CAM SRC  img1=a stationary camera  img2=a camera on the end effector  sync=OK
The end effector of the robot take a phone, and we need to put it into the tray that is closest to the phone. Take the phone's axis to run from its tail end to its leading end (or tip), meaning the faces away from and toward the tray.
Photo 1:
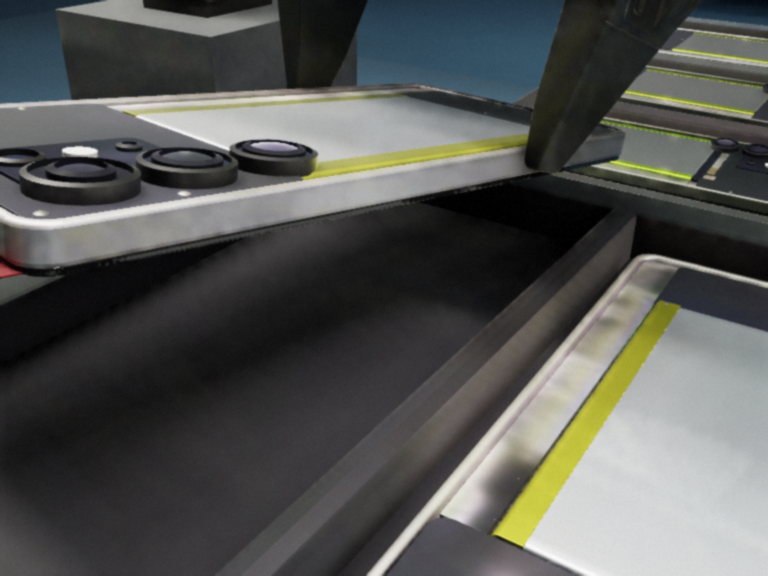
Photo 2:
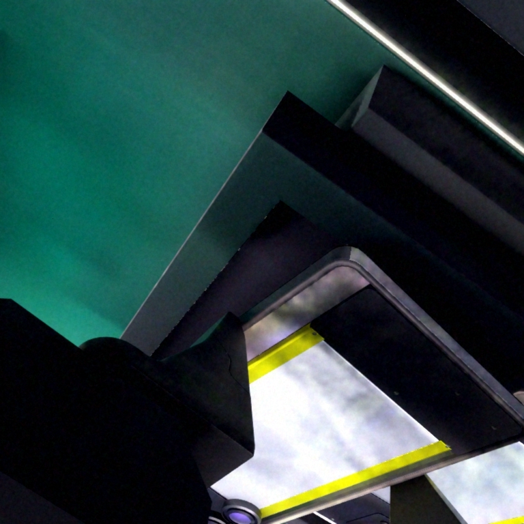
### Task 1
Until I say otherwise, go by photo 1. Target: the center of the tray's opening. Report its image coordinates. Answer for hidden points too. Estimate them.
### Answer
(281, 288)
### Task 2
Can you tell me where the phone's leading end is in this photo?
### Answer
(297, 157)
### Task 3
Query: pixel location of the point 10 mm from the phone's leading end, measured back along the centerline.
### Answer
(300, 113)
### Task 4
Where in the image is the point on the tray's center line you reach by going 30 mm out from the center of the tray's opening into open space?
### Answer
(274, 163)
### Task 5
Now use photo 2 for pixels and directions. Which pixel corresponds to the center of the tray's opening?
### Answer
(261, 394)
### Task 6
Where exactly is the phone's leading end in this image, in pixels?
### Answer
(245, 434)
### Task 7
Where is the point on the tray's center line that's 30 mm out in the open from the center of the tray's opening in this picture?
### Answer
(236, 461)
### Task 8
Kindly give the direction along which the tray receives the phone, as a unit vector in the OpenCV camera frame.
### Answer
[0.31, -0.65, 0.69]
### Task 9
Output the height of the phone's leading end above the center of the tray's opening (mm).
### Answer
26.2
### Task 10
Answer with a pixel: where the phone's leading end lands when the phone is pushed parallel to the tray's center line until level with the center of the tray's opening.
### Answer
(267, 375)
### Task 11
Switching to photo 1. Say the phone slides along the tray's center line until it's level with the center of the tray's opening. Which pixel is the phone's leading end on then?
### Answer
(302, 260)
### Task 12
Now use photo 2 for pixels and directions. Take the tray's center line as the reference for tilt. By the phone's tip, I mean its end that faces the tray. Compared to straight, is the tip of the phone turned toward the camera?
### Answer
No
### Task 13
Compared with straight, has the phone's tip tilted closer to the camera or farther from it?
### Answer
Farther from the camera.
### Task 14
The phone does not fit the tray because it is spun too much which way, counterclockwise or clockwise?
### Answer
clockwise
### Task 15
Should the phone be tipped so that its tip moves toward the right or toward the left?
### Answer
Its tip should move toward the right.
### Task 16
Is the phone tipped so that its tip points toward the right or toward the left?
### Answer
Its tip points toward the left.
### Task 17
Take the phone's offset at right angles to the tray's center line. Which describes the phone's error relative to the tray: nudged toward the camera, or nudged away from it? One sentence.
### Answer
It's nudged toward the camera.
